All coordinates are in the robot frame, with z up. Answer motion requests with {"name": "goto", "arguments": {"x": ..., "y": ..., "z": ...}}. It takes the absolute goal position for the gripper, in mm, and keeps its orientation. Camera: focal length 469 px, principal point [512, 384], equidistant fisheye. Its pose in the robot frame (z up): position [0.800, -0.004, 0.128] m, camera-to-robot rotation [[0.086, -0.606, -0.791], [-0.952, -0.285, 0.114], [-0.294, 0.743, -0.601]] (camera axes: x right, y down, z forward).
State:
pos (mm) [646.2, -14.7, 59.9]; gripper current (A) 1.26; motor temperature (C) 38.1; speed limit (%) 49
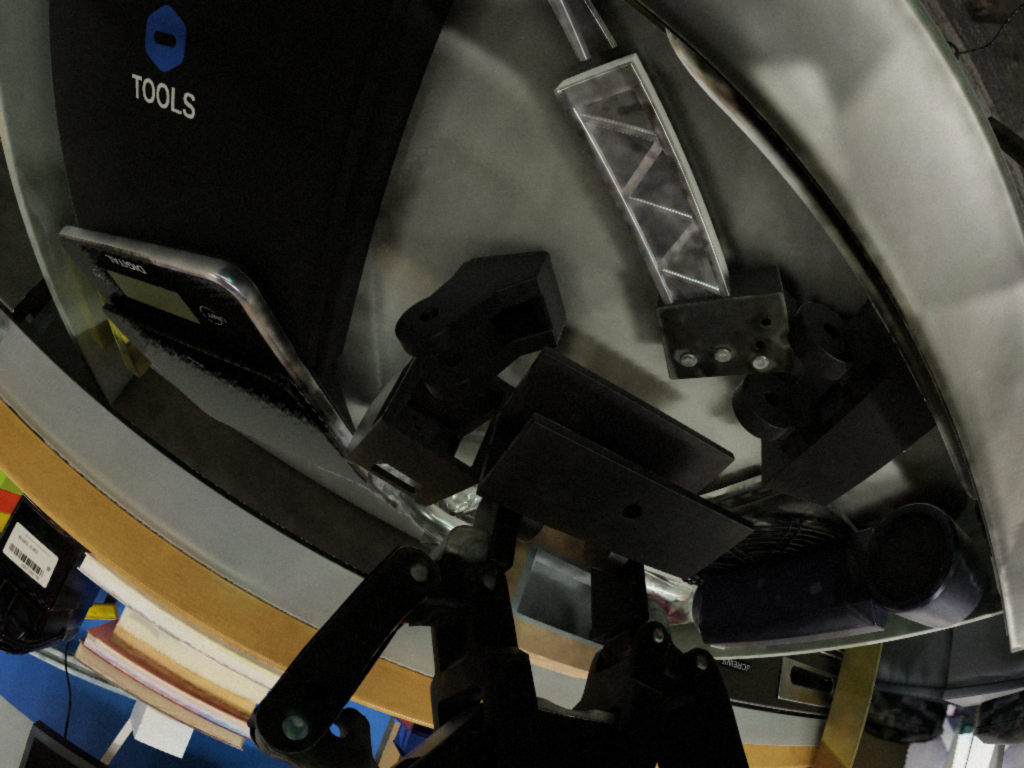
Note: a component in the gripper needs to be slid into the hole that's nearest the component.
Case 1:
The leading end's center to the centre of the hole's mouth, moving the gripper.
{"name": "goto", "arguments": {"x": 628.2, "y": -30.3, "z": 74.1}}
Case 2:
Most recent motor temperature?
38.1 C
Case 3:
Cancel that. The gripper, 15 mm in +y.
{"name": "goto", "arguments": {"x": 646.2, "y": 0.3, "z": 59.9}}
